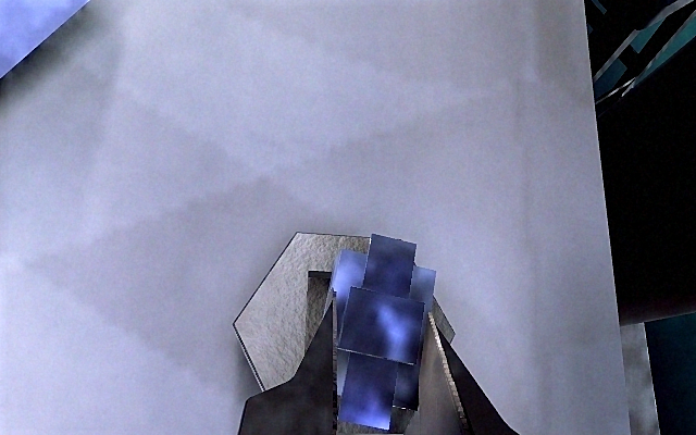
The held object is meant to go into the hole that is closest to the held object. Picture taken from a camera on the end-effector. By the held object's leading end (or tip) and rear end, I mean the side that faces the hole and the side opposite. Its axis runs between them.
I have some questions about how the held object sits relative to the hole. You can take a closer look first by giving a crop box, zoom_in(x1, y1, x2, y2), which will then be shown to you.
zoom_in(200, 145, 490, 435)
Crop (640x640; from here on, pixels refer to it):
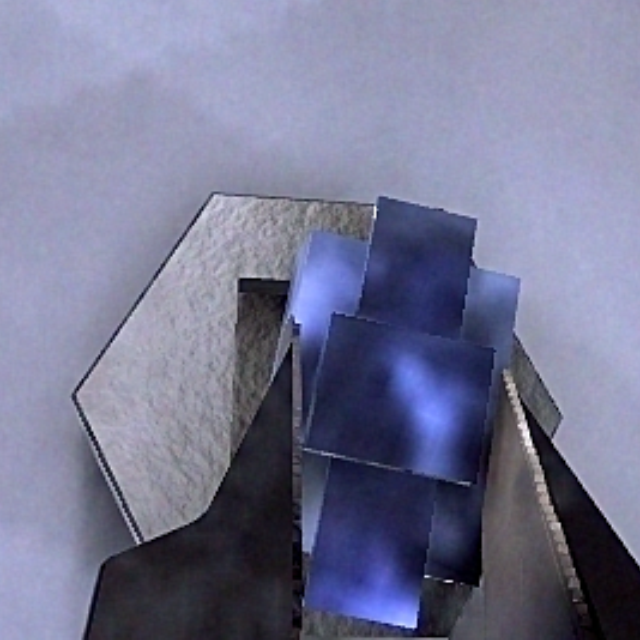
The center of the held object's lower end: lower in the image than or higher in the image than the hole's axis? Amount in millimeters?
lower, 2.7 mm
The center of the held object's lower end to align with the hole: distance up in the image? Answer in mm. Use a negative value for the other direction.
+2.7
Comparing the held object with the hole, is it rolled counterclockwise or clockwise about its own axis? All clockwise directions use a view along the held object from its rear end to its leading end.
clockwise
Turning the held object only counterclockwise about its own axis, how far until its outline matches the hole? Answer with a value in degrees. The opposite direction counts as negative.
+9
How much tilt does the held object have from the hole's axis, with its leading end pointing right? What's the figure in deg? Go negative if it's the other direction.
-1
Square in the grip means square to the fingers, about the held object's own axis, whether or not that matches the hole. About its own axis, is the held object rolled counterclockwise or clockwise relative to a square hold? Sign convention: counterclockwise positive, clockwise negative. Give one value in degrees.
0
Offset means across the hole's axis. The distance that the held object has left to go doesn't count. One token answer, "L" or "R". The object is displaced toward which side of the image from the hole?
R
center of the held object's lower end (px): (370, 411)
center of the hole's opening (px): (325, 406)
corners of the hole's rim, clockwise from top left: (238, 276), (416, 287), (417, 541), (225, 536)
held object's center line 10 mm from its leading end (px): (396, 400)
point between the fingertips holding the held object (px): (391, 354)
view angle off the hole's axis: 12 degrees
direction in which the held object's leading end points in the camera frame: [-0.18, 0.30, 0.94]
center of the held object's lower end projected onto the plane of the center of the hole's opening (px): (335, 432)
